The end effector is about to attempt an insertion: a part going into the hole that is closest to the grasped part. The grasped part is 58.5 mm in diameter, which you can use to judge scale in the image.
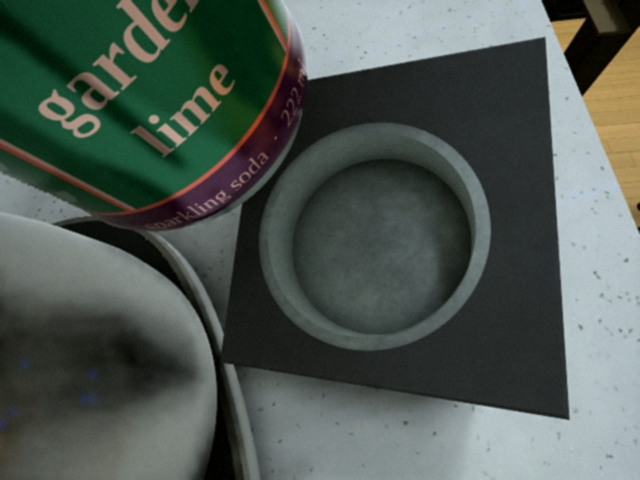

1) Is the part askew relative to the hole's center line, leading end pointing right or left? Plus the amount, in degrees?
left, 2°
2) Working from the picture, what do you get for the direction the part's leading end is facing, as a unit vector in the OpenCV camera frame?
[0.31, 0.30, 0.90]
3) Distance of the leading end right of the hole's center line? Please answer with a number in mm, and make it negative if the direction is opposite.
-28.6
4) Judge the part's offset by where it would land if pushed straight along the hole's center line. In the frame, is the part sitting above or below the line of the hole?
Above
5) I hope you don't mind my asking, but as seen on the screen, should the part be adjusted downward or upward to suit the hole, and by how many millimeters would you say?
Downward, 18.4 mm
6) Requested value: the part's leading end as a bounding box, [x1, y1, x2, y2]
[115, 36, 305, 229]
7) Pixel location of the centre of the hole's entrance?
(360, 228)
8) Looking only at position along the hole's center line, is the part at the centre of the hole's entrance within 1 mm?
no
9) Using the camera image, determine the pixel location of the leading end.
(202, 125)
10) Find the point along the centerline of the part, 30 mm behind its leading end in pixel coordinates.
(81, 7)
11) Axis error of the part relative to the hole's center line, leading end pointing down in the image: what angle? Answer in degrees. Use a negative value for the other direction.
5
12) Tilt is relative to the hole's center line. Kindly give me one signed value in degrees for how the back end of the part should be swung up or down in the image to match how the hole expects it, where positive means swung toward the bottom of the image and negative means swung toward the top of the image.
+5°
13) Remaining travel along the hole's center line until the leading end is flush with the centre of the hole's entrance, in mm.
36.6 mm
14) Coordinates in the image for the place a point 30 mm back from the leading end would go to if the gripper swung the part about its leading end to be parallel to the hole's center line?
(72, 21)
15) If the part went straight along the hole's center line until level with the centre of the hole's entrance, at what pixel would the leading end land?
(275, 183)
